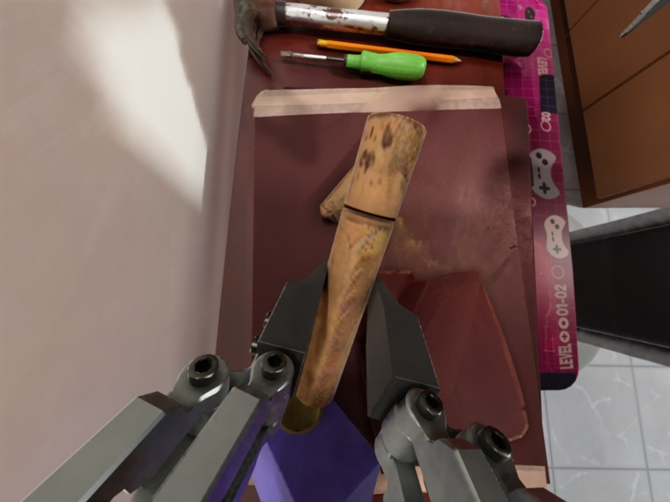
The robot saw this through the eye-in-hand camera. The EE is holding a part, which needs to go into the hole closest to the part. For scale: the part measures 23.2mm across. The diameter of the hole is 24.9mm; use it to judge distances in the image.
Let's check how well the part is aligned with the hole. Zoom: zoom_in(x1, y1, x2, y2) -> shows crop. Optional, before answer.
zoom_in(230, 240, 460, 470)
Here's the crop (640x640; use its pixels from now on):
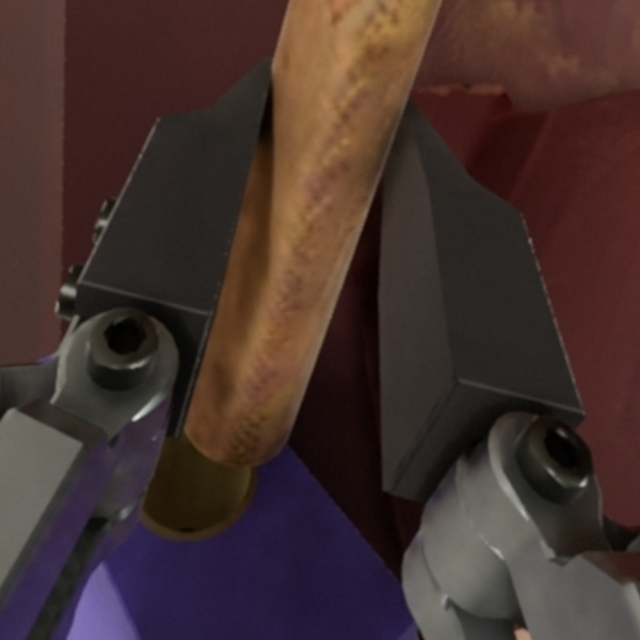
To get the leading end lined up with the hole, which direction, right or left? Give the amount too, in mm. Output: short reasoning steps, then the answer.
Leading end at [235, 413], hole at [192, 470]
Gap along the axis ≈ 18.0 mm
Pushed straight in, it lands at [228, 478]
Its miss has a component of 37.0 px right
Scale that way ≈ 4.64 px/mm
Offset = 37.0 / 4.64 = 8.0 mm
Answer: 8.0 mm left
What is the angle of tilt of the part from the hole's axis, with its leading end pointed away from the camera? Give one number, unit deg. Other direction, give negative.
1
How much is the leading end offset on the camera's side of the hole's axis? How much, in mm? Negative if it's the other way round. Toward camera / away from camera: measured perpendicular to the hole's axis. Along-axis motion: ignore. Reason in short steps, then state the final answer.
Leading end at [235, 413], hole at [192, 470]
Gap along the axis ≈ 18.0 mm
Pushed straight in, it lands at [228, 478]
Its miss has a component of 6.4 px towards the camera
Scale that way ≈ 4.55 px/mm
Offset = 6.4 / 4.55 = 1.4 mm
Answer: 1.4
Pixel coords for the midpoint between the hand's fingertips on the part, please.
[332, 84]
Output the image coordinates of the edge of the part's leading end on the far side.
[239, 367]
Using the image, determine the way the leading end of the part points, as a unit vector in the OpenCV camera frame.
[-0.26, 0.92, 0.30]
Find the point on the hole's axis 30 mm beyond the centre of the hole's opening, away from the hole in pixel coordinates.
[201, 359]
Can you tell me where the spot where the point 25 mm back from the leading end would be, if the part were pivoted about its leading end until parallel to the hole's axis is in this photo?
[246, 315]
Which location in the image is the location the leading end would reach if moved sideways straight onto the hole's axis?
[197, 405]
